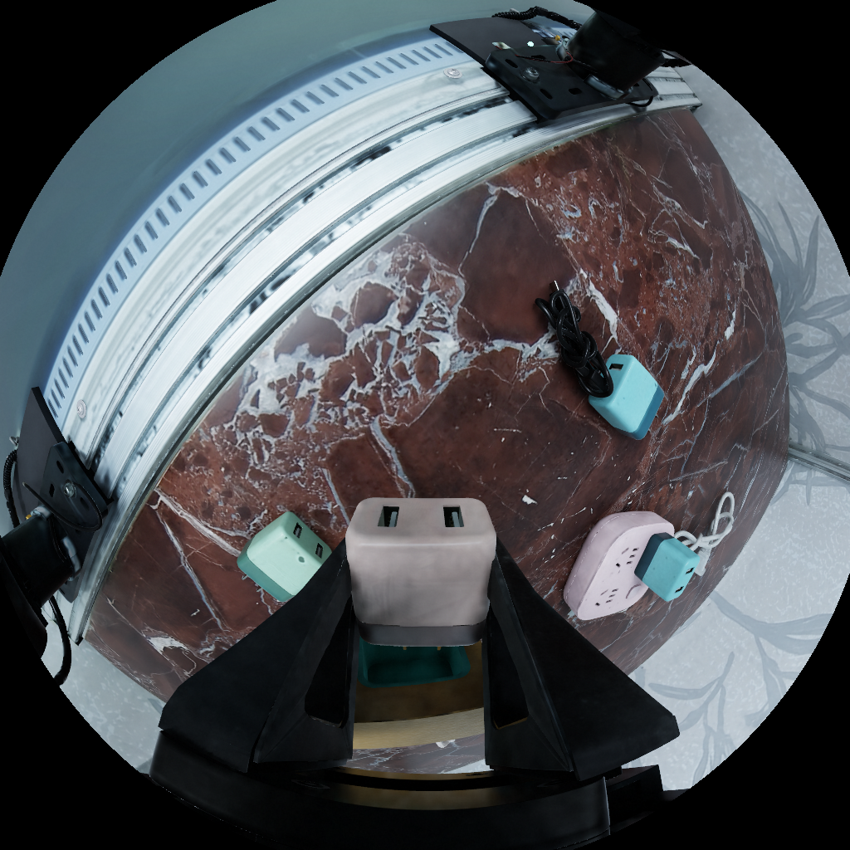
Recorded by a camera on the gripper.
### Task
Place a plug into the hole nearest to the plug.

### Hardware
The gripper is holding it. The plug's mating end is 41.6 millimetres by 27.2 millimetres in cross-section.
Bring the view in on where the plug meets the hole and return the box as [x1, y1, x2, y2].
[270, 470, 630, 830]
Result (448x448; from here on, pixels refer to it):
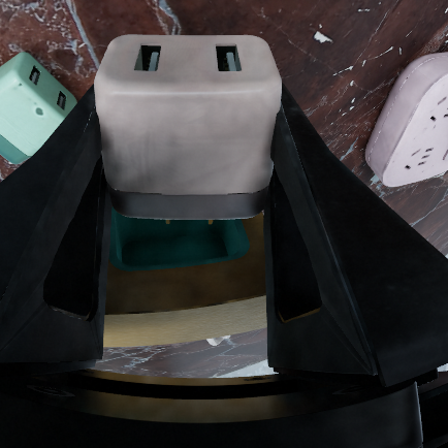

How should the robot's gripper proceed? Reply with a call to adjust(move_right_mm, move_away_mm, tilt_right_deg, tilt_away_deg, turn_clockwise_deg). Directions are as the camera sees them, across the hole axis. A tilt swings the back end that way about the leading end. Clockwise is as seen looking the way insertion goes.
adjust(-4.2, 7.4, 1, 0, -10)

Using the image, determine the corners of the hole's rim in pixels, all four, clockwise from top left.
[114, 206], [225, 196], [245, 253], [117, 267]

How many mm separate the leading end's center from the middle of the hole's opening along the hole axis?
18.5 mm

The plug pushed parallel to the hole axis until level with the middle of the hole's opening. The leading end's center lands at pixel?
[188, 247]
